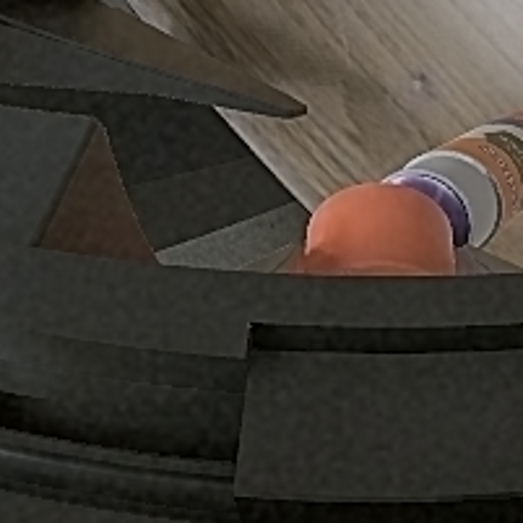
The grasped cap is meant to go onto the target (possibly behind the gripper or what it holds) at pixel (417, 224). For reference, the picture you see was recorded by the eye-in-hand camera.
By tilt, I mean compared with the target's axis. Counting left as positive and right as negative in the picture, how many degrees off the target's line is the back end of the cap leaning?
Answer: -20°

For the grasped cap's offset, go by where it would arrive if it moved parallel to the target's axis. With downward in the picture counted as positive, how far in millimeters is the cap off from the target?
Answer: -2.2 mm

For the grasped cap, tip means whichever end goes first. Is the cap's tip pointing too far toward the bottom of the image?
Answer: No
